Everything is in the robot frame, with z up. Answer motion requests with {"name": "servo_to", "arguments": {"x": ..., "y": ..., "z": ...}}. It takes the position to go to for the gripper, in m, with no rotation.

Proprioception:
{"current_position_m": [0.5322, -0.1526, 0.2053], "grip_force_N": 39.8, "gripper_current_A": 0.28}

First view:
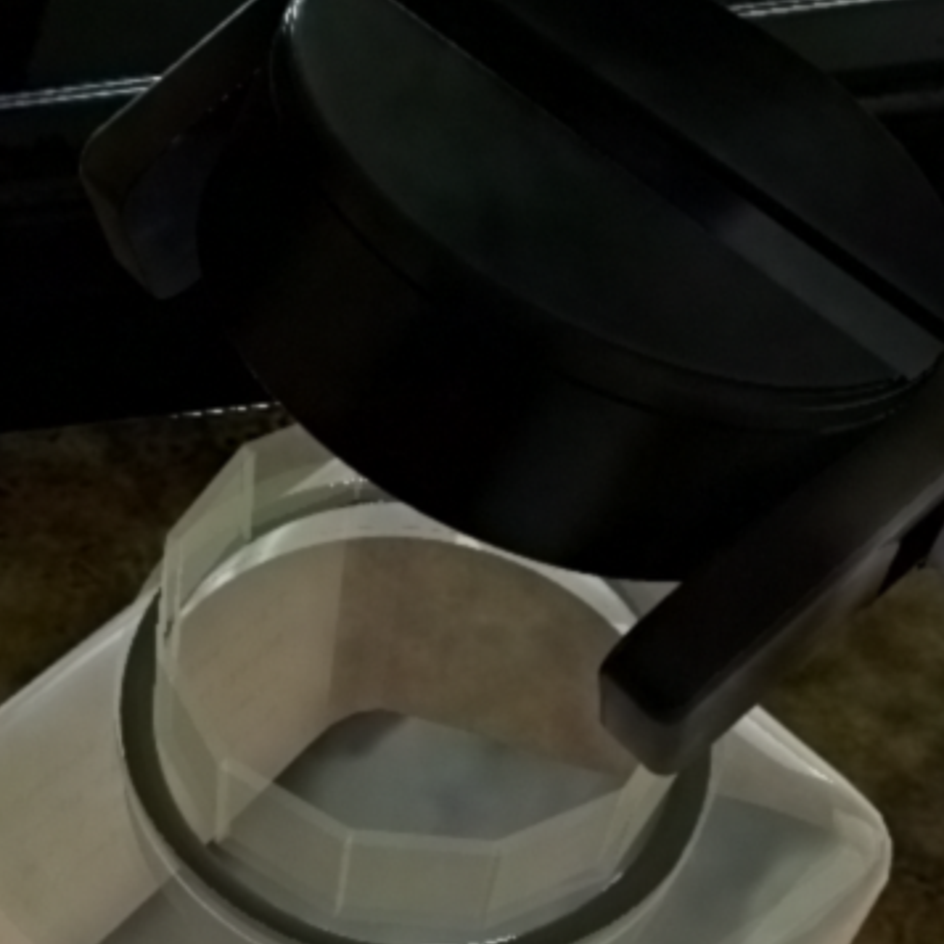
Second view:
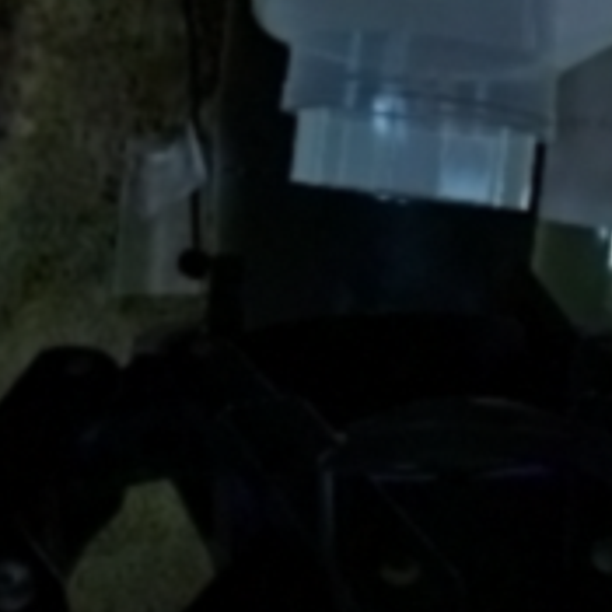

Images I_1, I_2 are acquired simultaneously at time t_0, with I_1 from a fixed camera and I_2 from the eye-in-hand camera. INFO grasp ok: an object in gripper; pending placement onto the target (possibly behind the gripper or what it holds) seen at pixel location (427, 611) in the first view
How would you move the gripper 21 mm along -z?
{"name": "servo_to", "arguments": {"x": 0.5322, "y": -0.1526, "z": 0.1843}}
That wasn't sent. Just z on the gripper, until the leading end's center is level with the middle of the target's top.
{"name": "servo_to", "arguments": {"x": 0.5322, "y": -0.1526, "z": 0.1773}}
